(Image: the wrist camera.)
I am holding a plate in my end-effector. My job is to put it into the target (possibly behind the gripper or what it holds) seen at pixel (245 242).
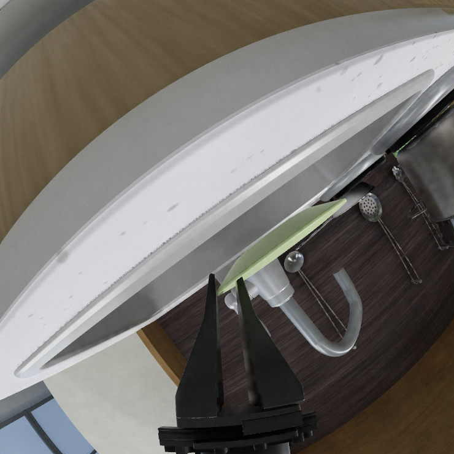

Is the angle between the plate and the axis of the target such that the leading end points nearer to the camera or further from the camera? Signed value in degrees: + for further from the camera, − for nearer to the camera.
4
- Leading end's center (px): (273, 236)
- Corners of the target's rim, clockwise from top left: (31, 374), (428, 85), (334, 183), (153, 316)
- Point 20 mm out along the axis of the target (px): (265, 269)
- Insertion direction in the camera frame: [-0.59, -0.80, 0.13]
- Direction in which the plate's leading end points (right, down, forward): [-0.57, -0.80, 0.20]
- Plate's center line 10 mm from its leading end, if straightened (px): (282, 249)
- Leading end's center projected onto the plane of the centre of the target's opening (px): (266, 227)
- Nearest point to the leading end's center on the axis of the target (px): (252, 252)
